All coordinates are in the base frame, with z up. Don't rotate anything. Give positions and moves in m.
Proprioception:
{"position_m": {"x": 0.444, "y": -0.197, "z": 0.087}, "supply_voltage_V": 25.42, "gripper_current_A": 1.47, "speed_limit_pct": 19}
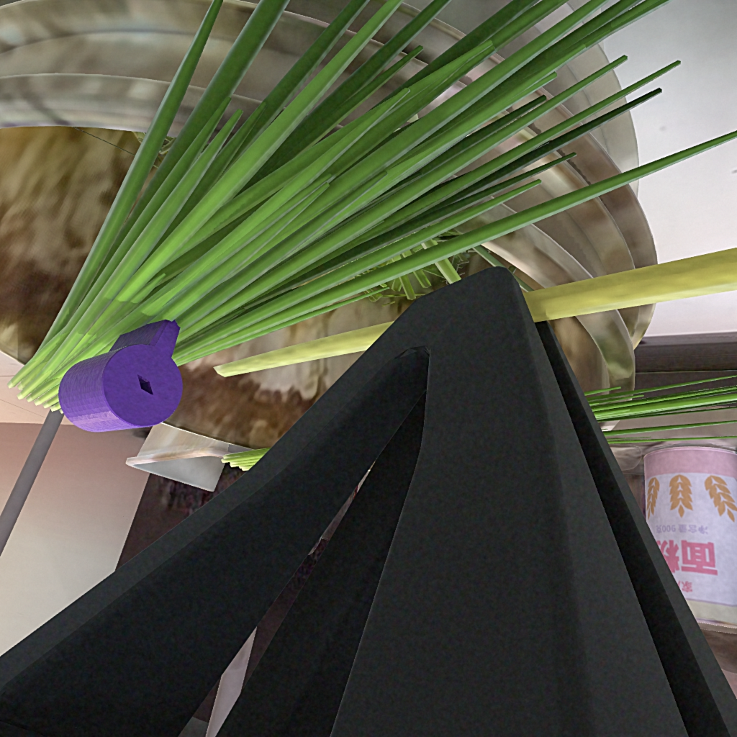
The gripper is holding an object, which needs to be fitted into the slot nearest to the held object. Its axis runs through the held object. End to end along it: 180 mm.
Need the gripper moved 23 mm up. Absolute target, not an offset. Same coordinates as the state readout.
{"x": 0.444, "y": -0.197, "z": 0.110}
